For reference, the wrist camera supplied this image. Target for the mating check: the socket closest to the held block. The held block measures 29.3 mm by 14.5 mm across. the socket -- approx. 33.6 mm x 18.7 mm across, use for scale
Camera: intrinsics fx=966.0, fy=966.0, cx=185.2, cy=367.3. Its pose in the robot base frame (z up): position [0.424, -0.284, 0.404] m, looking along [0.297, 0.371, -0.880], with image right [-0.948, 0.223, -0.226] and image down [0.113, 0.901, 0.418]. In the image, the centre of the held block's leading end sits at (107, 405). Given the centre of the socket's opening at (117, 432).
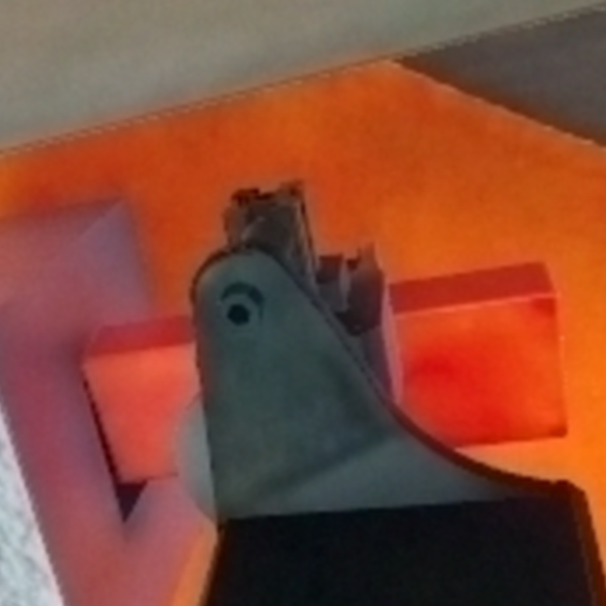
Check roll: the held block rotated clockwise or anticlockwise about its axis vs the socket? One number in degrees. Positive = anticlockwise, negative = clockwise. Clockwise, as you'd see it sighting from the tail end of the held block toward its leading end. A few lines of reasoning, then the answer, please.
Across its leading end, its midline runs from (87, 341) to (127, 465)
Matched to the socket, that would run from (89, 339) to (125, 468)
So it's rolled about 5° anticlockwise
So: 5
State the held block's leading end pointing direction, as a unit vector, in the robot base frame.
[1.00, 0.00, 0.03]
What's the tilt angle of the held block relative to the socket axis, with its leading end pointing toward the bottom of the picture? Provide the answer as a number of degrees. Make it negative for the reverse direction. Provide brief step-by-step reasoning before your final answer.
Leading end at (107, 405)
50 mm back along its center line: (355, 374)
If it were straight, that would be at (354, 378)
The difference has a component of 4.1 px toward the top of the picture
At about 5.33 px/mm, that's 4.1 / 5.33 = 0.8 mm
Its tail end leans asin(0.8 / 50) = 1° that way, so its leading end points toward the bottom of the picture
So: 1
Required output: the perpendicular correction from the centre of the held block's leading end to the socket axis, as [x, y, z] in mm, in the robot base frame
[0.0, 7.7, -2.6]
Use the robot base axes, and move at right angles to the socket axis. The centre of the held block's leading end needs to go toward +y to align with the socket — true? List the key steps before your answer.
Move toward the bottom of the picture ≈ 5.8 mm, along [0.00, 0.90, 0.43]
Move further from the camera ≈ 5.7 mm, along [0.00, 0.43, -0.90]
y: 5.8 × 0.9 + 5.7 × 0.43 = 7.7 mm
So: yes
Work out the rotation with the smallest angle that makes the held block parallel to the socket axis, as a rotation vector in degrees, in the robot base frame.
[0, 2, 0]
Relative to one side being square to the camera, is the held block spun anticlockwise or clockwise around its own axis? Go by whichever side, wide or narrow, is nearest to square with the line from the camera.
anticlockwise
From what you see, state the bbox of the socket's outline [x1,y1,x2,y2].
[82, 341, 148, 526]
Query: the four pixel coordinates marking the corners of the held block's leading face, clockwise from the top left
(96, 325), (135, 446), (118, 485), (76, 359)
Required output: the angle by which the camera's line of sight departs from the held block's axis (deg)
69
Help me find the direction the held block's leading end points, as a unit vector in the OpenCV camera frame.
[-0.95, 0.13, 0.27]
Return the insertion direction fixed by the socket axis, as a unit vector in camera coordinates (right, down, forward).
[-0.95, 0.11, 0.30]
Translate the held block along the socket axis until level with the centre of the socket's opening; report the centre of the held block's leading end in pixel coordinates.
(104, 405)
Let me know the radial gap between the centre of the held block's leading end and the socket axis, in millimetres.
8.1
